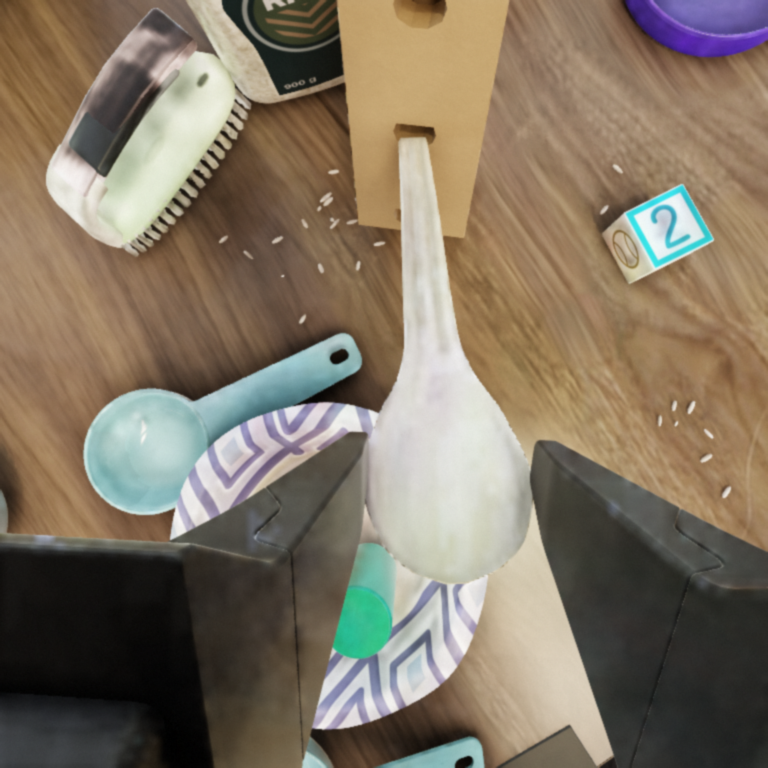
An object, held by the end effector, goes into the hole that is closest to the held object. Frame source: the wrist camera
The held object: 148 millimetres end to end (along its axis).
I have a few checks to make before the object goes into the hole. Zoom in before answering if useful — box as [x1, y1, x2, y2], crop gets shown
[340, 110, 480, 250]
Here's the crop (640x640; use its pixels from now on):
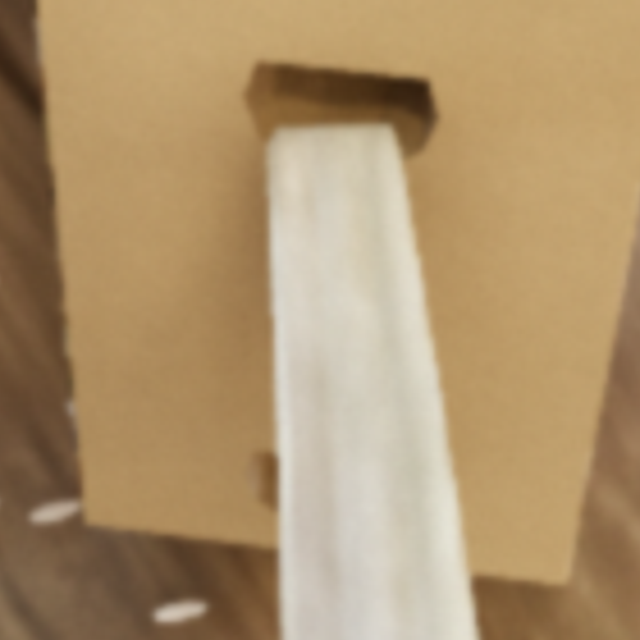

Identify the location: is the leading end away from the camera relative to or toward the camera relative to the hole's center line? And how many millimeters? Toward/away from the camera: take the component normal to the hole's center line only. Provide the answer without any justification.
0 mm

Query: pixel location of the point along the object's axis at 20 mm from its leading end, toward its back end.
x=349, y=310

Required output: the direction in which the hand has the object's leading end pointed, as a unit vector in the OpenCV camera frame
[-0.03, -0.85, 0.52]

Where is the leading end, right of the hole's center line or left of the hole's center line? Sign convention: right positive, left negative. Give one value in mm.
0

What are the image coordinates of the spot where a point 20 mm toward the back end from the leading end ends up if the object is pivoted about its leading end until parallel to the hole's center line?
x=290, y=337

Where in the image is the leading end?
x=332, y=145

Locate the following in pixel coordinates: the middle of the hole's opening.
x=340, y=120

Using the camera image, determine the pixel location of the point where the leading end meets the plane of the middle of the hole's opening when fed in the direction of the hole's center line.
x=338, y=119

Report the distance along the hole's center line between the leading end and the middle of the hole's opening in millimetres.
3 mm

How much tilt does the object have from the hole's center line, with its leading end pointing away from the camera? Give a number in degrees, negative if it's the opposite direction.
9.2

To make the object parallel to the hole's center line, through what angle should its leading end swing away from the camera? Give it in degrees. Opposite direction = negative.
-9.2

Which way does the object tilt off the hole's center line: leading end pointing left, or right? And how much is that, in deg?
10.8 deg left
